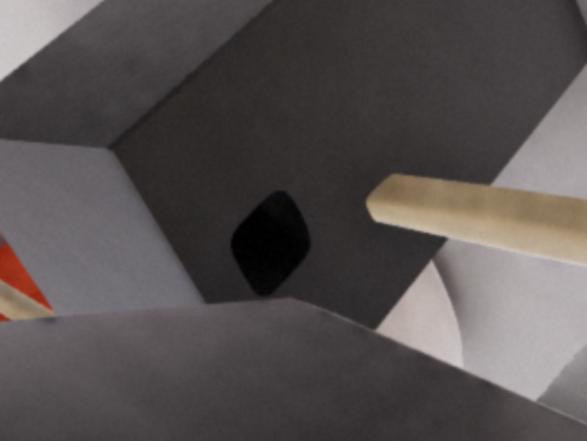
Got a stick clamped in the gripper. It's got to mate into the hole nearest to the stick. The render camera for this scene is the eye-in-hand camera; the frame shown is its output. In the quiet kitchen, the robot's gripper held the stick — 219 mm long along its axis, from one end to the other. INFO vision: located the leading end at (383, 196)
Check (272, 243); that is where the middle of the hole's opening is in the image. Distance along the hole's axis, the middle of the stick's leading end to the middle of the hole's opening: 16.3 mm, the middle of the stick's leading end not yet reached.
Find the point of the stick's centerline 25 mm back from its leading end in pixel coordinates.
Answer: (562, 227)
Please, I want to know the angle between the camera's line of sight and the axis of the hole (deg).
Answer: 43°
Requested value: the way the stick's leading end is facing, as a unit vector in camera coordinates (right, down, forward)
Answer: [-0.68, -0.02, 0.73]
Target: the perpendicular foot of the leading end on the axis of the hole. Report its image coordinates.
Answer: (376, 258)
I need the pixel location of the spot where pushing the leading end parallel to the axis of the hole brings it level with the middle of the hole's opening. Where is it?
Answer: (279, 185)
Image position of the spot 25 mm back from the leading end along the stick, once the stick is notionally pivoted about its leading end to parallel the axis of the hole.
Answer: (579, 217)
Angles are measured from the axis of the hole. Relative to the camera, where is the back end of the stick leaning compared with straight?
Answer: Toward the camera
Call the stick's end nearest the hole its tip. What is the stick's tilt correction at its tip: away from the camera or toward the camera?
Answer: The tip needs 6° toward the camera.
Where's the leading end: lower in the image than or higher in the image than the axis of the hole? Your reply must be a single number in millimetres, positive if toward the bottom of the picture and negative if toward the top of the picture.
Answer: -7
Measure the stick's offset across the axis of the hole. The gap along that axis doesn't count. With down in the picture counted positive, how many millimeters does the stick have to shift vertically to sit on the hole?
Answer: 7 mm
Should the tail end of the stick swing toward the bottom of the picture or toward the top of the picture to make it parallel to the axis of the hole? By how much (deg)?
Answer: Up, 3°
